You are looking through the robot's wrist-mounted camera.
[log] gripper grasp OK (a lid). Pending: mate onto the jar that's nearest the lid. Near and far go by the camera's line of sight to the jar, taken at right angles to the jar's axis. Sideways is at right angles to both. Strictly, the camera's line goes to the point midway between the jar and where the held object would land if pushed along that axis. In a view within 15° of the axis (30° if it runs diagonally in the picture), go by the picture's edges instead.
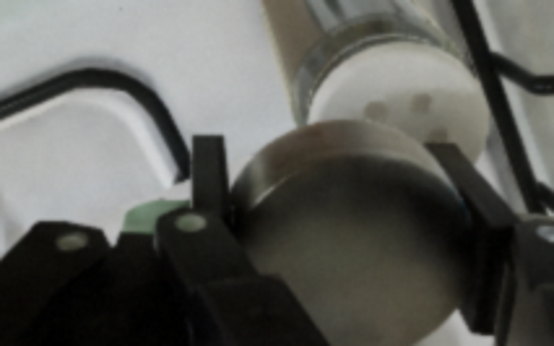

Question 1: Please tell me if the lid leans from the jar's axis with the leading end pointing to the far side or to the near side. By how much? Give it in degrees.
far side, 1 degree

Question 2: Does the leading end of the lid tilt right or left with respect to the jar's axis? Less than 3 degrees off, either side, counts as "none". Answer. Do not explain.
none

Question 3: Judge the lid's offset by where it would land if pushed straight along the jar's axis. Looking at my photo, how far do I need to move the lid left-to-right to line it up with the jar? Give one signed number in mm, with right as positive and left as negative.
+19 mm

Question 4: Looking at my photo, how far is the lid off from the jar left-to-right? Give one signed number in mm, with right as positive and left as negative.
-19 mm

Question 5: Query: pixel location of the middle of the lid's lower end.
x=336, y=220

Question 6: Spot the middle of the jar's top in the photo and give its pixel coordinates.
x=401, y=134

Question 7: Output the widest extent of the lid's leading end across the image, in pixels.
229 px

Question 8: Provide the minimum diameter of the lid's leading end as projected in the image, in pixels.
194 px

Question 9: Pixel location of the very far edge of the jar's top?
x=430, y=203

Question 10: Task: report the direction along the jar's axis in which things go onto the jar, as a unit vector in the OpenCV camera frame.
[0.01, -0.35, 0.94]

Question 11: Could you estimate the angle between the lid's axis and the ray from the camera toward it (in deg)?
35 degrees

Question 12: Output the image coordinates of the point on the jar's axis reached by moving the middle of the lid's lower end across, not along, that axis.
x=437, y=198

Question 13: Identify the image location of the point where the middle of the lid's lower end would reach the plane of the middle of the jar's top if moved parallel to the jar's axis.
x=314, y=154
